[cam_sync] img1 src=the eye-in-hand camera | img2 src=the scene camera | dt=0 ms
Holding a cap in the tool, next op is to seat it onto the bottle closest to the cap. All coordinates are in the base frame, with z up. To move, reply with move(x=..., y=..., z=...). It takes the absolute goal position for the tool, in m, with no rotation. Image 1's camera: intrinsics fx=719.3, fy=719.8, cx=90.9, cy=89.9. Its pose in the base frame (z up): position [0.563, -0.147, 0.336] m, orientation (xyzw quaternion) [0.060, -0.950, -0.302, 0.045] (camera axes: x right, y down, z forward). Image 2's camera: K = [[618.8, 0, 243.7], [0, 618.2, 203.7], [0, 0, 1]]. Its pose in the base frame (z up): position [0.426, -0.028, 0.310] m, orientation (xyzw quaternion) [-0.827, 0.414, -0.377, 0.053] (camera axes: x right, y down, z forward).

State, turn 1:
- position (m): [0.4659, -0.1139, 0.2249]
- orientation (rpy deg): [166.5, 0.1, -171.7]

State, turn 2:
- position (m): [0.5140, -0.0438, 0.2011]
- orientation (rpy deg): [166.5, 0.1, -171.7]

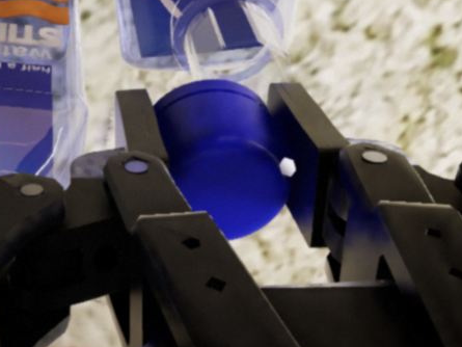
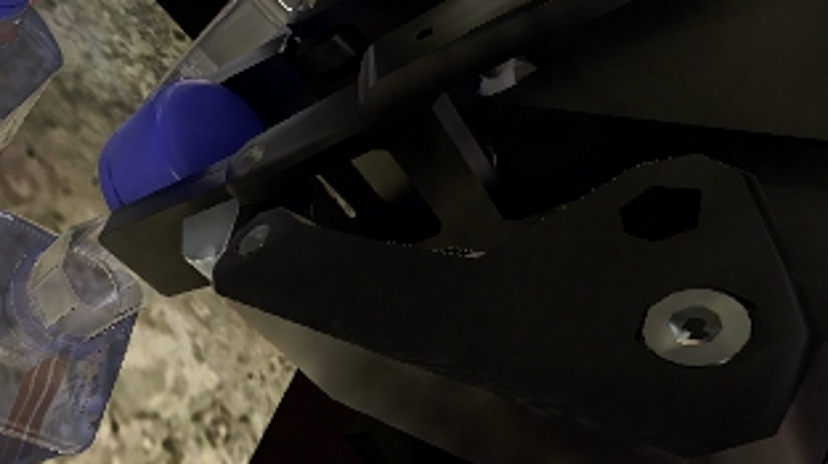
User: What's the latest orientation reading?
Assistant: [166.5, 0.1, -171.7]
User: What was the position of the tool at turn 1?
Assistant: [0.4659, -0.1139, 0.2249]
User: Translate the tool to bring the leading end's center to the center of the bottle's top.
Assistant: move(x=0.5009, y=-0.0478, z=0.1817)
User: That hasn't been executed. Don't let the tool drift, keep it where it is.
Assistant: move(x=0.5140, y=-0.0438, z=0.2011)
